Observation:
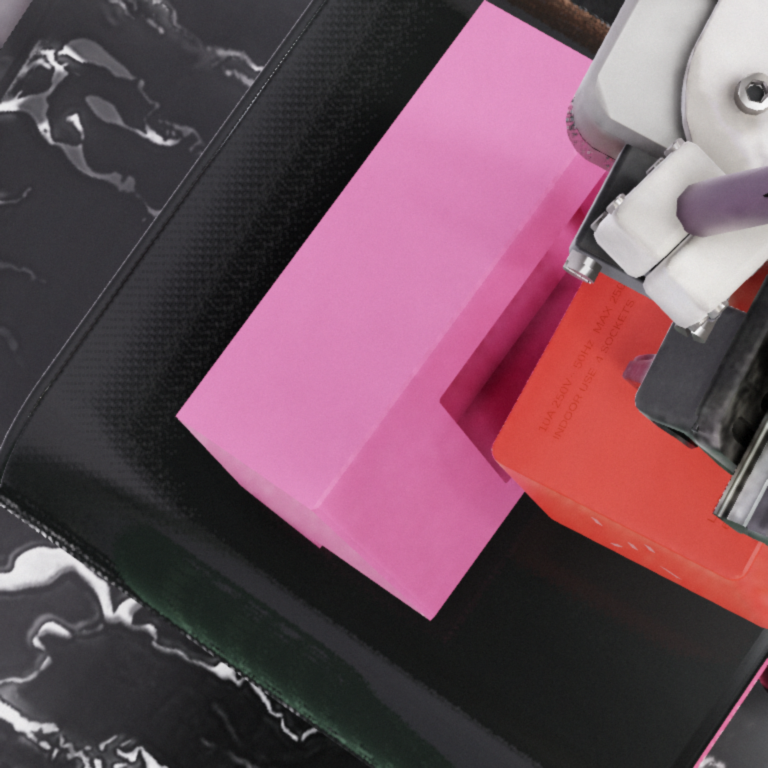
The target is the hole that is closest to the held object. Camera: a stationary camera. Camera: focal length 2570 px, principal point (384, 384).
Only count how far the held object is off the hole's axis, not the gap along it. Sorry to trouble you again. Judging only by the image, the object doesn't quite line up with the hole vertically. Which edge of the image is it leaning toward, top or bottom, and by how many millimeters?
Bottom, 3 mm
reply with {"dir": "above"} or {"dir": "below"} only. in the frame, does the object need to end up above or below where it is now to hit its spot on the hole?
{"dir": "above"}
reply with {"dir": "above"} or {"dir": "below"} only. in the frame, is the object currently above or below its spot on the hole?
{"dir": "below"}
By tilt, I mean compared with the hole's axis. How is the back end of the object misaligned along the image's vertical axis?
Tilted up
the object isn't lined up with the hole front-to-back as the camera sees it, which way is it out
back, away from the camera
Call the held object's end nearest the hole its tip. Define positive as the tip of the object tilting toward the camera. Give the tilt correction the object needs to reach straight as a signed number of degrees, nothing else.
-5
